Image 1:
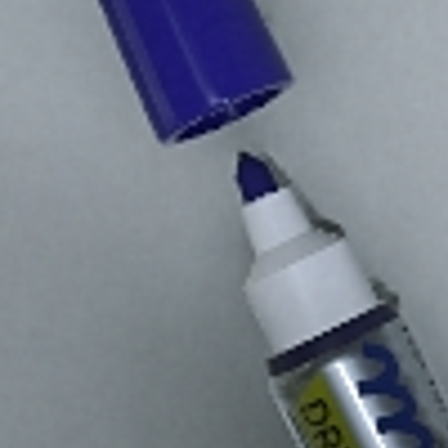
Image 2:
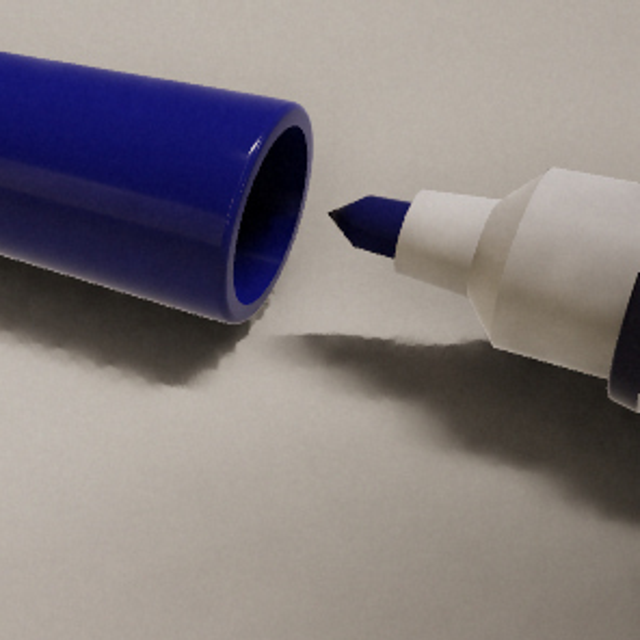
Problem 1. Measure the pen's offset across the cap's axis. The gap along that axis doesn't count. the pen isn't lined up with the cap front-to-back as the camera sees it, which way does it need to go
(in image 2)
back, away from the camera
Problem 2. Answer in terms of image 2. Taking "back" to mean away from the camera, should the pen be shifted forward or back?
back
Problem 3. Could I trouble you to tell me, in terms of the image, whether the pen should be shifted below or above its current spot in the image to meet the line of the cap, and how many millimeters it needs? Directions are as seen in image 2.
Below, 1.3 mm
